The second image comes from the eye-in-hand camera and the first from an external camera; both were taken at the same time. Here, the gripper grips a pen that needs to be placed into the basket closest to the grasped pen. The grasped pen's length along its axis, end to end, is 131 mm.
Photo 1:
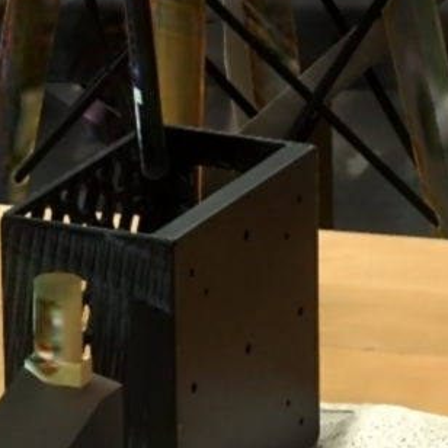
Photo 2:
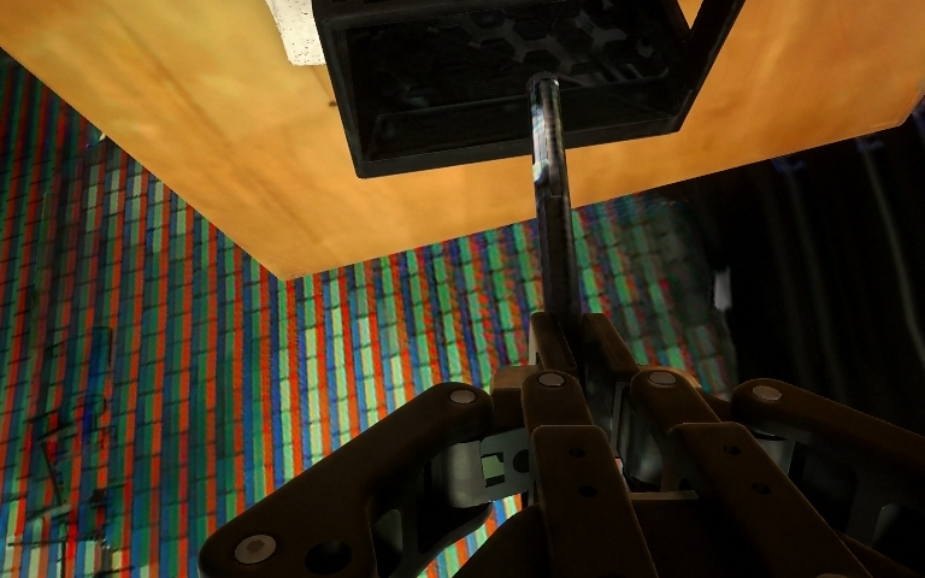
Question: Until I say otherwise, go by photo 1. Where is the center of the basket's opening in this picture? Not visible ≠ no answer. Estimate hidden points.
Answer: (152, 179)

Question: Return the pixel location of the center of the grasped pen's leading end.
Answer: (155, 174)

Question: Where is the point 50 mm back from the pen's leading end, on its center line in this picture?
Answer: (144, 64)

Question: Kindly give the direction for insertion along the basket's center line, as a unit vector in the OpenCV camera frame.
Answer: [0.01, 0.94, 0.35]

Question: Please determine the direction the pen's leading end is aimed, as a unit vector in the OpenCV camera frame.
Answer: [0.09, 0.87, 0.48]

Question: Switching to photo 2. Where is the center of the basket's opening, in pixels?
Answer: (532, 80)

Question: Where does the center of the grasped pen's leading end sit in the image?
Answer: (542, 80)

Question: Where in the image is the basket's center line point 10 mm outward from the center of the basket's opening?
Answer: (538, 102)

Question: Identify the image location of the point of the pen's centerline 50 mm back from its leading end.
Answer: (553, 207)

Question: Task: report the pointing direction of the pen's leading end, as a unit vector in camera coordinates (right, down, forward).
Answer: [-0.02, -0.91, 0.41]

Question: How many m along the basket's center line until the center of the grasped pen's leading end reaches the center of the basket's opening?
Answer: 0.0011 m

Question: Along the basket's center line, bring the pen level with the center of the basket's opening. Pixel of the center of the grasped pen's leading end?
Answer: (541, 78)

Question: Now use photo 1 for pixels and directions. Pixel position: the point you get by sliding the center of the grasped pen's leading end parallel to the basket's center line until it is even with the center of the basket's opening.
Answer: (155, 176)

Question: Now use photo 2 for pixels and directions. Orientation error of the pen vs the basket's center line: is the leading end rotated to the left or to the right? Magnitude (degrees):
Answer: Right, 9°

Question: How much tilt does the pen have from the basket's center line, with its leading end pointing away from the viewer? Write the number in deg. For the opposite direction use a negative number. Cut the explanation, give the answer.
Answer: 3

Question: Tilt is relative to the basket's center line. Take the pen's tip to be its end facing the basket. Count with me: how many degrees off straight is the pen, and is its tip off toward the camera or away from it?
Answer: 3 degrees, away from the camera.

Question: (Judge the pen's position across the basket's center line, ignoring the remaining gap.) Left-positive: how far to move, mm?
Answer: 3.1 mm

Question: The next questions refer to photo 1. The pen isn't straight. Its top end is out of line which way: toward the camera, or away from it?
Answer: toward

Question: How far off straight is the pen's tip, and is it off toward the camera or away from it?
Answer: 8°, away from the camera
